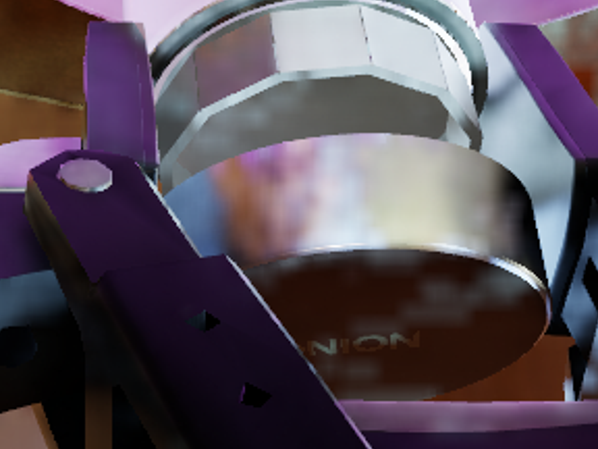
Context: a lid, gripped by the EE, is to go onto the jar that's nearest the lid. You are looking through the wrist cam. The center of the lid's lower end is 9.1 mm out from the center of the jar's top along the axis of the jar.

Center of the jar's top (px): (319, 177)
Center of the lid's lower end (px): (331, 238)
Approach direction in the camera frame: [-0.04, -0.79, 0.61]
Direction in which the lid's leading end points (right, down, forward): [-0.02, -0.86, 0.50]
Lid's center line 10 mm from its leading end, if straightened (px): (344, 314)
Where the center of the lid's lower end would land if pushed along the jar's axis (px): (320, 175)

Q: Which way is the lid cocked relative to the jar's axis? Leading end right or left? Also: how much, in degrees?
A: 3° right

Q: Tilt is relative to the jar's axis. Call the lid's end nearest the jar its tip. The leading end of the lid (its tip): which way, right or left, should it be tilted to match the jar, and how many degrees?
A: Left, 3°

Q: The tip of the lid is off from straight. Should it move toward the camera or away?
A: away

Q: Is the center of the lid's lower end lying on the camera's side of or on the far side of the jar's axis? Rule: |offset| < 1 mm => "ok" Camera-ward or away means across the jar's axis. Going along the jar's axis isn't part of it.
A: ok

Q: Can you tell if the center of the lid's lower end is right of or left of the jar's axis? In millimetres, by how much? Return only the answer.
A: 0.1 mm right
